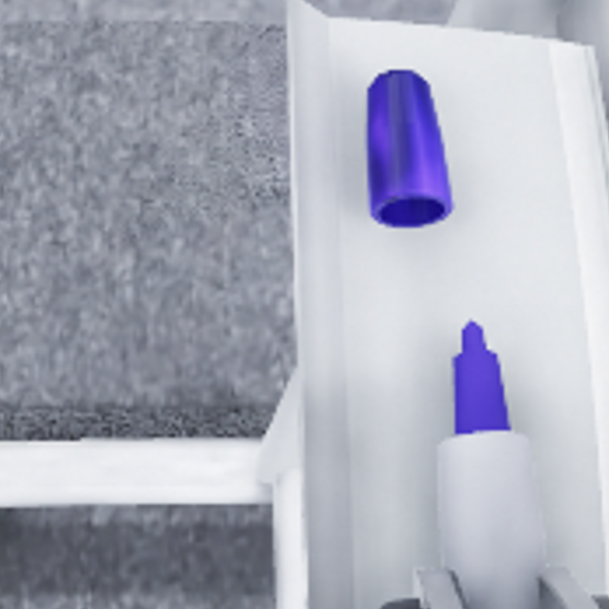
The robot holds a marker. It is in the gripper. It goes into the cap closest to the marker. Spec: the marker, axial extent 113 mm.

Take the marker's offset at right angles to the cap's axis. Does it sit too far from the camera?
Yes.
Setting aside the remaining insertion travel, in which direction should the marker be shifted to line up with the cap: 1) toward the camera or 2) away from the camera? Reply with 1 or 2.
1
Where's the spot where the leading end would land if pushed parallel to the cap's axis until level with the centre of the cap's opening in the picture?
(459, 213)
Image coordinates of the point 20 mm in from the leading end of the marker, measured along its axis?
(482, 429)
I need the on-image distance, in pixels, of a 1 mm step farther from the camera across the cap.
2.4
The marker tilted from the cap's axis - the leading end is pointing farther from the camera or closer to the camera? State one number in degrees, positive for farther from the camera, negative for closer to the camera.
-1
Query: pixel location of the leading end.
(471, 318)
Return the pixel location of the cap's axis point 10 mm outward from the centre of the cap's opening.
(417, 262)
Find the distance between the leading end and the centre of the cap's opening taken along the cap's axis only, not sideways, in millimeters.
20.5
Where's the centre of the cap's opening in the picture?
(412, 211)
